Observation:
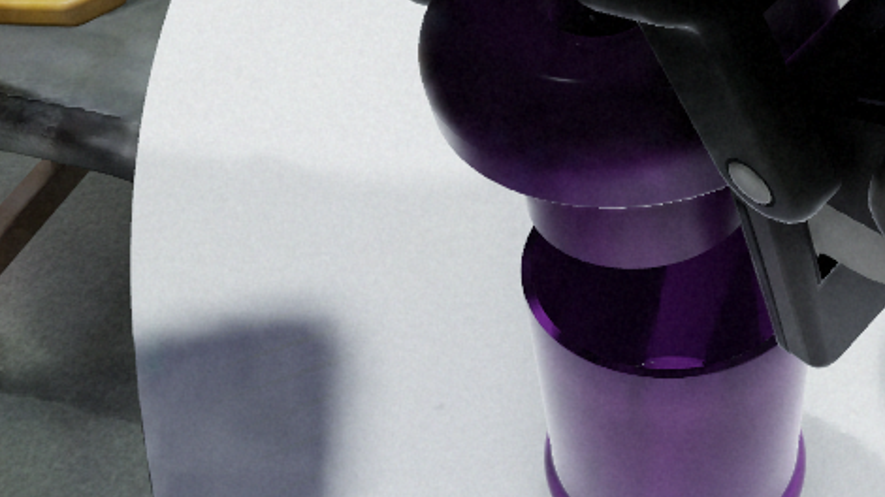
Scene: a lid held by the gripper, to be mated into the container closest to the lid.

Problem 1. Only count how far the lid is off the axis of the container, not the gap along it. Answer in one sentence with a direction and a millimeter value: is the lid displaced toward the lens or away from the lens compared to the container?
It is displaced 5.9 mm toward the lens.
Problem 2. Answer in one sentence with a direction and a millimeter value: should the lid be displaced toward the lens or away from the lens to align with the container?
It should be displaced 5.9 mm away from the lens.
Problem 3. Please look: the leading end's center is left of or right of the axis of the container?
left
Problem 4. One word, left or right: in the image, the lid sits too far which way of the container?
left
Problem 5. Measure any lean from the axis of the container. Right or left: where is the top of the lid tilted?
left
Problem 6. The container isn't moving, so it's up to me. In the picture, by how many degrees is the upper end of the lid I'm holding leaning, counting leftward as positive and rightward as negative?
1.6°
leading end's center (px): (639, 183)
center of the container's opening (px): (668, 257)
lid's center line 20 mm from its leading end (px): (627, 53)
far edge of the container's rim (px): (663, 163)
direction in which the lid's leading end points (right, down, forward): [0.12, 0.68, 0.72]
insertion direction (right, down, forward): [0.09, 0.68, 0.73]
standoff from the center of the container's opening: 20.3 mm
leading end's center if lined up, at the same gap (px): (665, 150)
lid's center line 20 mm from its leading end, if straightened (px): (632, 53)
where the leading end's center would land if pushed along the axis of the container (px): (644, 289)
